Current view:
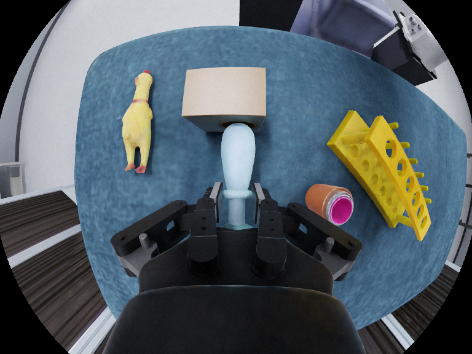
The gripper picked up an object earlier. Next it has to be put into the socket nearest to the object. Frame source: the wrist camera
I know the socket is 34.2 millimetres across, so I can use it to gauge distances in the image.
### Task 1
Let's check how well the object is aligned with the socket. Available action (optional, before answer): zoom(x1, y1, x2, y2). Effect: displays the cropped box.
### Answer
zoom(150, 60, 330, 240)
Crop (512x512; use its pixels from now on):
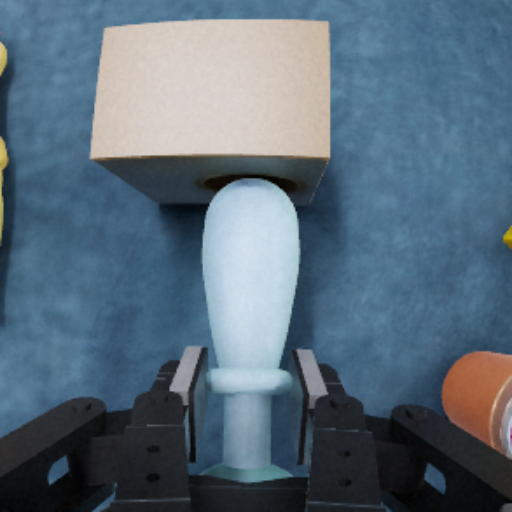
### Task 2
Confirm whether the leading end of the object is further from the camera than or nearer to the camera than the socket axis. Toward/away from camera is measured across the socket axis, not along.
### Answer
Nearer
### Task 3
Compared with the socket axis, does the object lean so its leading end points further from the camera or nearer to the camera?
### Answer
Further
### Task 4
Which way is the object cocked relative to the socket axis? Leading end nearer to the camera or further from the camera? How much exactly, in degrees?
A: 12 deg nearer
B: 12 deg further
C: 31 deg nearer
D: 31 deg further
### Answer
B
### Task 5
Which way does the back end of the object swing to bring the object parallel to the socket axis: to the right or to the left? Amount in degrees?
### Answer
1 deg left
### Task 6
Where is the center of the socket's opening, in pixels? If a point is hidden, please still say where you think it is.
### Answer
(251, 185)
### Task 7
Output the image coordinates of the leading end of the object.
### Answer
(252, 182)
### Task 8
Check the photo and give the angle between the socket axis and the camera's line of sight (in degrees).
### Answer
78
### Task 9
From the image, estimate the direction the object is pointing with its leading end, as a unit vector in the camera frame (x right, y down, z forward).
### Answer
[0.02, -0.99, 0.11]
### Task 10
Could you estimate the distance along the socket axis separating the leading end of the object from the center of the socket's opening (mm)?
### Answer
1.5
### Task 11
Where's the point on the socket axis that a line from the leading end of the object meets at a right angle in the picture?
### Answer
(250, 189)
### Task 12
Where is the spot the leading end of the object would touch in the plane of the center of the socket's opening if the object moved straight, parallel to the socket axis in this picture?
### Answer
(252, 178)
